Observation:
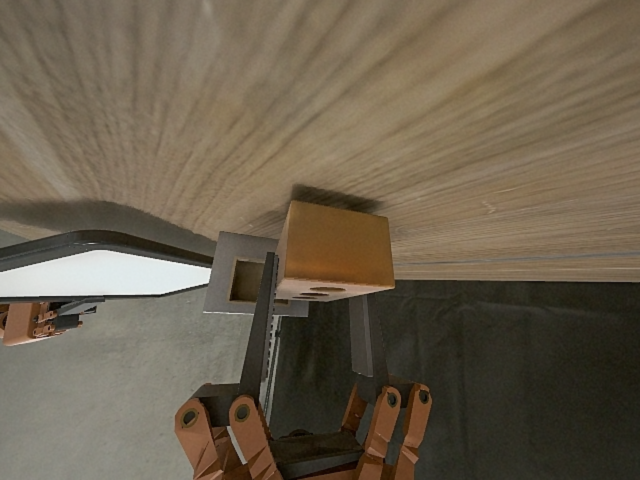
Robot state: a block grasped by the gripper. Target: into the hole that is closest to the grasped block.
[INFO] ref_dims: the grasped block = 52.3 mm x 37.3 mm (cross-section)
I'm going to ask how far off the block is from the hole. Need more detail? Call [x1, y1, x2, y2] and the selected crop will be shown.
[170, 150, 400, 380]
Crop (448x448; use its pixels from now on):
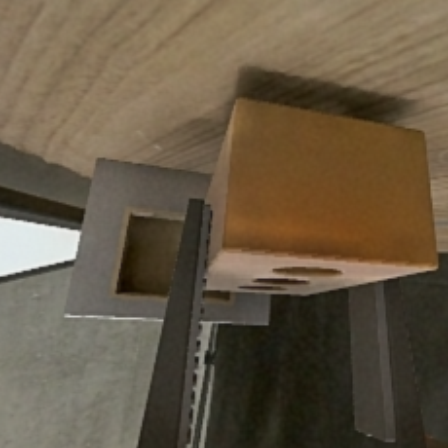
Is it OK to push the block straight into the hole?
No. Swing the block's tail end 7° down in the image, pivoting on its leading end. Shift the block 33 mm left and 2 mm down in the image. Then guide it straight in.
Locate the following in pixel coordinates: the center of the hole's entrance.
(180, 256)
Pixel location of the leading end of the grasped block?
(254, 251)
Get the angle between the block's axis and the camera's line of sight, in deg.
15
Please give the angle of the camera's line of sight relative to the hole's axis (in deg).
2
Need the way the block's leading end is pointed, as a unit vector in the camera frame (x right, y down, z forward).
[-0.29, 0.34, 0.90]
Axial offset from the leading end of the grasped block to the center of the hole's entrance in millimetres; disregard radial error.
Hard to tell from nearly end-on: probably 28 to 51 mm. A side view would help.
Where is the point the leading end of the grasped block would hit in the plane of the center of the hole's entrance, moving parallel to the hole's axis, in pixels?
(242, 253)
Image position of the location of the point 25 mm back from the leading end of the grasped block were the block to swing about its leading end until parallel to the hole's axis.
(267, 249)
